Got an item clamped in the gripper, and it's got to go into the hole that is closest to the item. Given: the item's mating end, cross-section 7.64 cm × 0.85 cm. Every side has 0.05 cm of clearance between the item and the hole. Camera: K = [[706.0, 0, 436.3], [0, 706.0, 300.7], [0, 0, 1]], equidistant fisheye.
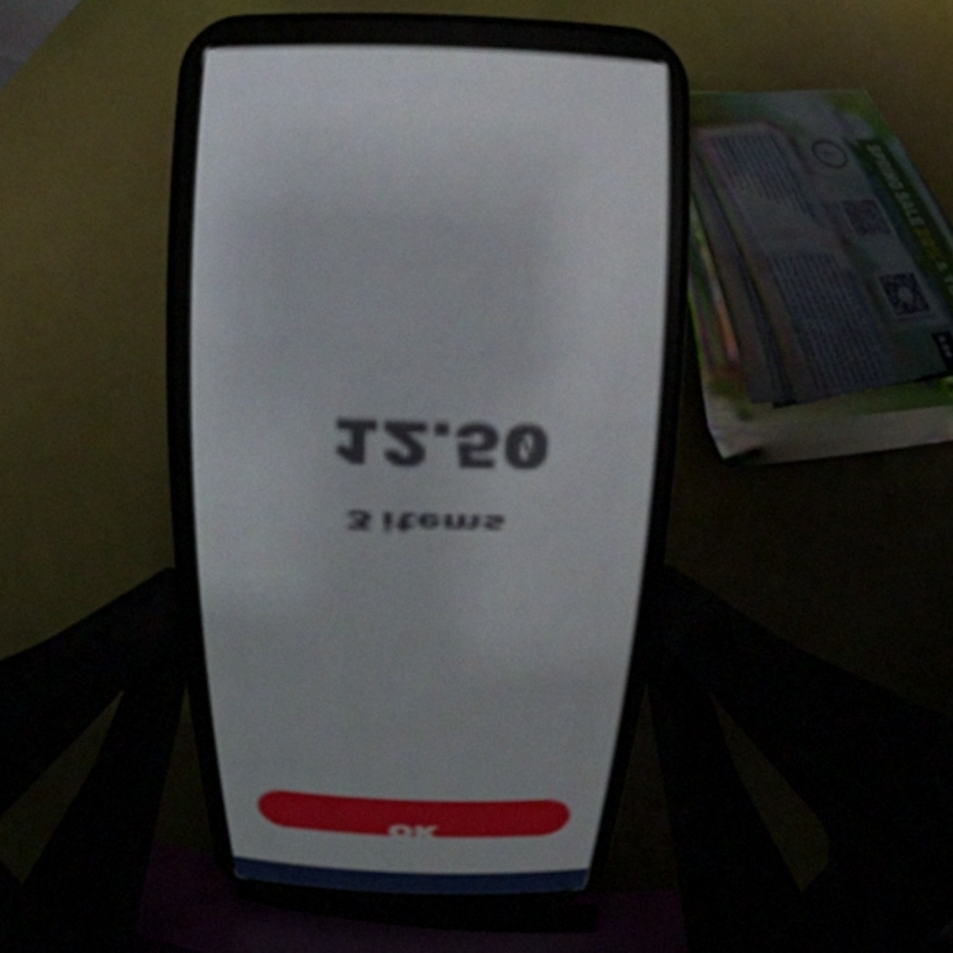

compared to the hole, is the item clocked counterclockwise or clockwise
counterclockwise

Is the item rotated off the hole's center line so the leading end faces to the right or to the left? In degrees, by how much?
0°

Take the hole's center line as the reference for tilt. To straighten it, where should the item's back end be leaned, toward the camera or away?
It should be leaned away from the camera.

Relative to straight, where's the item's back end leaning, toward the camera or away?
It's leaning toward the camera.

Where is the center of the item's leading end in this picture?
(409, 895)

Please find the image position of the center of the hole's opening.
(410, 911)

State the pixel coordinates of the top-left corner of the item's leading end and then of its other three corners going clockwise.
(248, 867), (571, 878), (577, 905), (240, 893)

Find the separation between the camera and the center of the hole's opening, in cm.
16.2 cm

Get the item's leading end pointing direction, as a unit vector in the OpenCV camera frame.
[-0.03, 1.00, 0.04]

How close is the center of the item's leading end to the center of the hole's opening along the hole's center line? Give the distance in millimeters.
4.8 mm

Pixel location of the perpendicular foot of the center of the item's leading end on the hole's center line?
(410, 896)

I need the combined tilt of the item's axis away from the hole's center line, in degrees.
10°
